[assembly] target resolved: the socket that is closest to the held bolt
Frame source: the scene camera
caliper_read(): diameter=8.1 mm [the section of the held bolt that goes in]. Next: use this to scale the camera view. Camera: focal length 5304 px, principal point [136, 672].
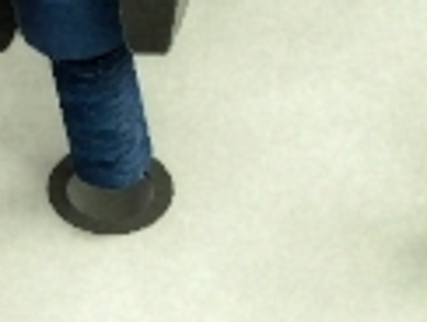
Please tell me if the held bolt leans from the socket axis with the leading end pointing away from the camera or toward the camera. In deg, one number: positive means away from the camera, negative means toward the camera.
-1
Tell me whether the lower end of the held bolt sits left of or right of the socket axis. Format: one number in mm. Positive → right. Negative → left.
0.3
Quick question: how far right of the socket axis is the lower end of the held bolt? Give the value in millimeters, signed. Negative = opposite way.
0.3
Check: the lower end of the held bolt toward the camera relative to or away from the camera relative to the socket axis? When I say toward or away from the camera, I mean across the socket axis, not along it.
away
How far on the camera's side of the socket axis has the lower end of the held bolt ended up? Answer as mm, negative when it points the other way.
-1.8
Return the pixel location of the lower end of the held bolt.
[114, 163]
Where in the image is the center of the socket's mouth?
[110, 188]
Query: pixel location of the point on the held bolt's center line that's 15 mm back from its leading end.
[90, 55]
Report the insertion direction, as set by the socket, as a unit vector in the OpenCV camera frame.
[-0.03, 0.62, 0.78]
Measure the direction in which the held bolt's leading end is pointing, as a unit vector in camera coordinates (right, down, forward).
[0.15, 0.64, 0.76]
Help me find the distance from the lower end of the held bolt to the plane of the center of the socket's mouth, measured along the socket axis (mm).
1.8 mm
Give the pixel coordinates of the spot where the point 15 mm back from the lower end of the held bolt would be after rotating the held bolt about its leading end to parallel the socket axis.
[117, 57]
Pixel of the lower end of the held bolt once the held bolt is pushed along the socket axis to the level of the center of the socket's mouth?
[113, 176]
